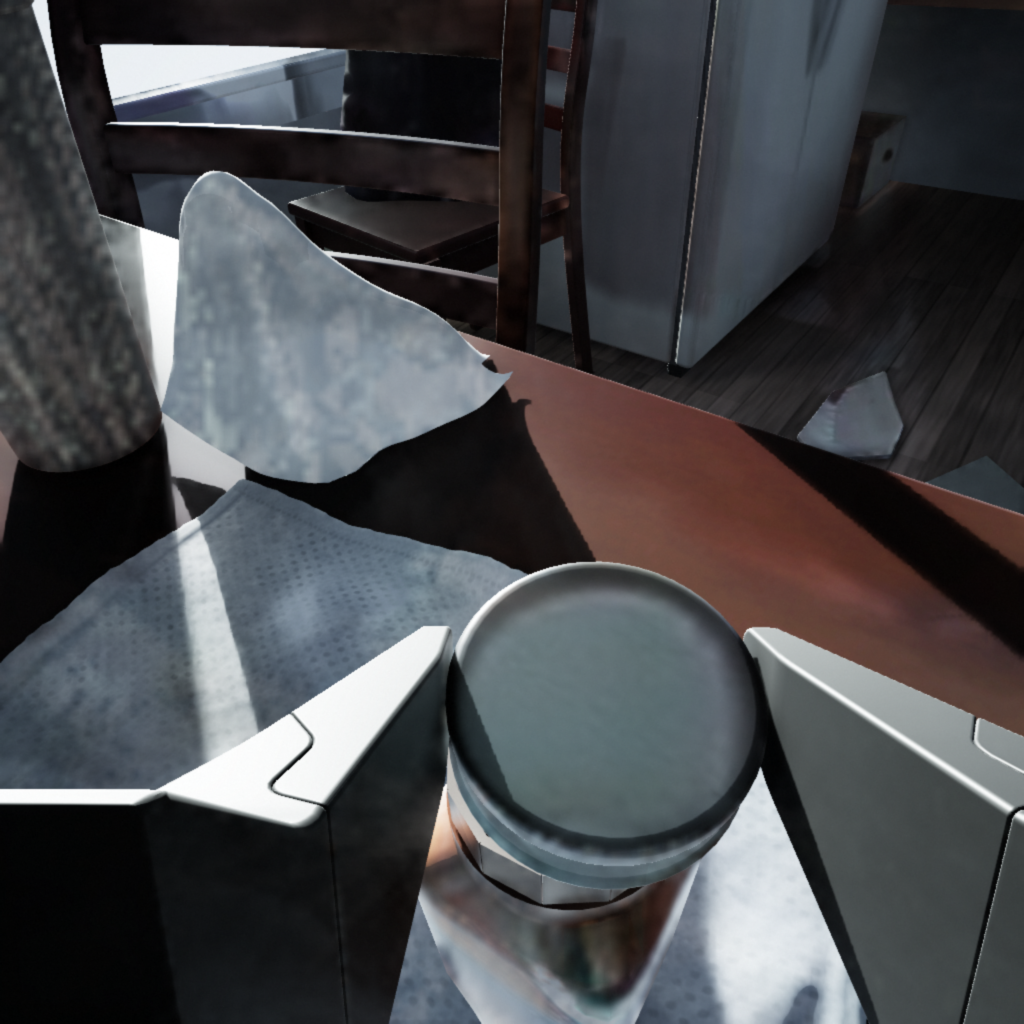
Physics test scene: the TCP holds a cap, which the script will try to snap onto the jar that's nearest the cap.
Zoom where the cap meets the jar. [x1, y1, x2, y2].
[280, 430, 860, 1010]
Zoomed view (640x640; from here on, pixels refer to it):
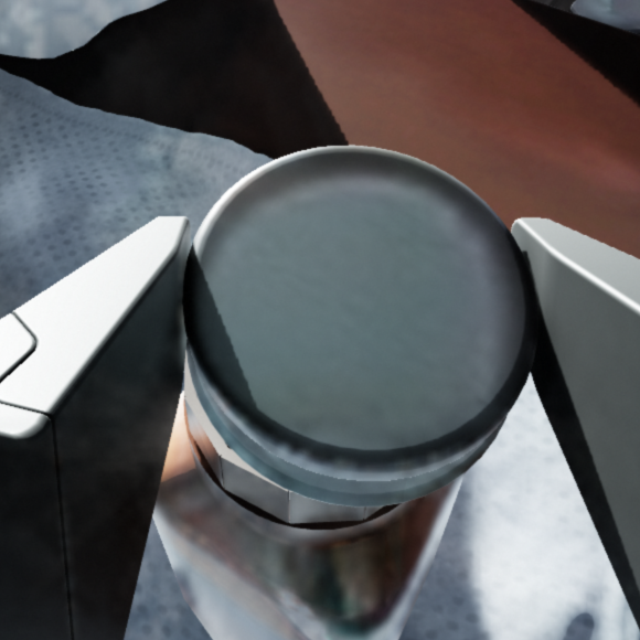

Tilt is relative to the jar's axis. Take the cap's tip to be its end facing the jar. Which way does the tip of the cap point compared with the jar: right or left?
Left

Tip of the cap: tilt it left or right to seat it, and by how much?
Right by 3°

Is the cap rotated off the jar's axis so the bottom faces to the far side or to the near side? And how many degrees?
8° to the far side

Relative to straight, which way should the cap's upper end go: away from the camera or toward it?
Its upper end should go away from the camera.
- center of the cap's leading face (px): (349, 330)
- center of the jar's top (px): (315, 357)
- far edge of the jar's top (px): (322, 251)
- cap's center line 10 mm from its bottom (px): (357, 294)
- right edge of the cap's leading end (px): (516, 347)
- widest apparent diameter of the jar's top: 269 px
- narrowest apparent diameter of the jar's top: 240 px
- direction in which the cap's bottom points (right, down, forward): [0.00, 0.66, 0.75]
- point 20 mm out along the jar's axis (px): (317, 264)
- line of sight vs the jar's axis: 32°
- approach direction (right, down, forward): [0.03, 0.76, 0.65]
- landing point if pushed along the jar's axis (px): (347, 359)
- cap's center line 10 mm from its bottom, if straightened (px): (353, 283)
